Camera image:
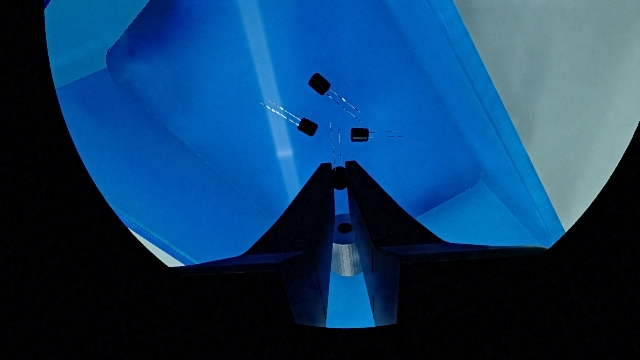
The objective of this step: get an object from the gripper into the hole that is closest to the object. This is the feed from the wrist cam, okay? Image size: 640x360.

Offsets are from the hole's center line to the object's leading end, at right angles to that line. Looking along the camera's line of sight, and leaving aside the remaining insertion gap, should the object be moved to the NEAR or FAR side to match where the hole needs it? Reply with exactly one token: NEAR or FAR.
FAR
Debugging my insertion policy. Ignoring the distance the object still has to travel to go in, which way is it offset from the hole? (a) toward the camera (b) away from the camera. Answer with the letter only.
a
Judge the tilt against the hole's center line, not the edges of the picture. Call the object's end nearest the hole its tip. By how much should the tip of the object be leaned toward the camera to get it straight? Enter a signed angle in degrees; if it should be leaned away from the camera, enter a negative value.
4°
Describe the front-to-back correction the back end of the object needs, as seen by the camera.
Leaning away from the camera
